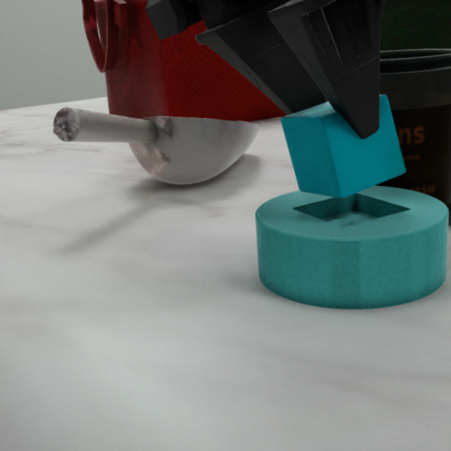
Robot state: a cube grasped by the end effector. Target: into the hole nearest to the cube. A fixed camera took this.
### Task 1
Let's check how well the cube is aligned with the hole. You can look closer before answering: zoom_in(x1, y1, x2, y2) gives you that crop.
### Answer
zoom_in(250, 80, 450, 280)
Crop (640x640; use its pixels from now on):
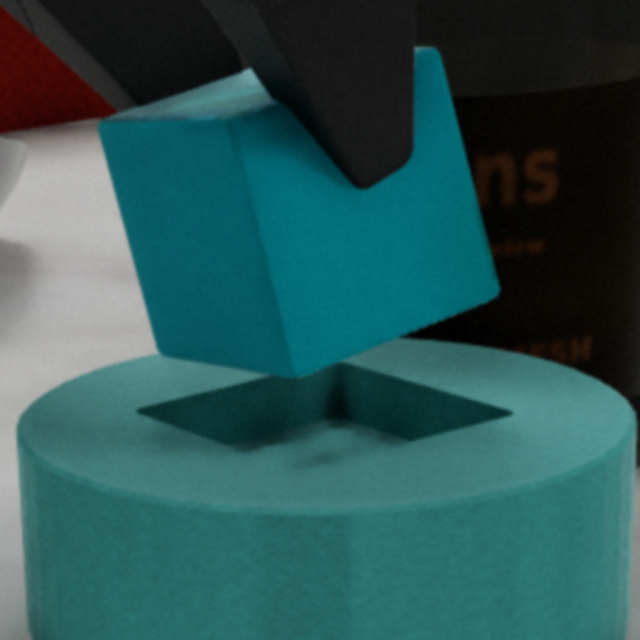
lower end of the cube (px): (322, 328)
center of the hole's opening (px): (316, 410)
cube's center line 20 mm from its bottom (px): (295, 204)
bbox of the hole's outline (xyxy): [126, 360, 519, 471]
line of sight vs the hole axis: 73°
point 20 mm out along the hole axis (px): (315, 286)
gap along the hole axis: 13 mm
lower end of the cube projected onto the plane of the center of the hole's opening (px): (323, 410)

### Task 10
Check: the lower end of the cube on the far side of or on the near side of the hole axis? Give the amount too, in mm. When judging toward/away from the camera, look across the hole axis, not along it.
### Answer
0 mm

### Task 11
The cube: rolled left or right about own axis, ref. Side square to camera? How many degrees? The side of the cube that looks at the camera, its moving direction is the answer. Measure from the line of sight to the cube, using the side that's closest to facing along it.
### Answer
34° right

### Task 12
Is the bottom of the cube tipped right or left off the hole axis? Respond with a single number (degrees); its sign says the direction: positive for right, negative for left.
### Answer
11

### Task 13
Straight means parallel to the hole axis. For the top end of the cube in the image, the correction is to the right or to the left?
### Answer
right

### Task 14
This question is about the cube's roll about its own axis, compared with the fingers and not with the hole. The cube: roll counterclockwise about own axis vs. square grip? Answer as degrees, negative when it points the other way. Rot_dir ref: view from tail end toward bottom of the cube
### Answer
-2

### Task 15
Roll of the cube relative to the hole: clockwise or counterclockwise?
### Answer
clockwise
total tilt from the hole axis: 11°
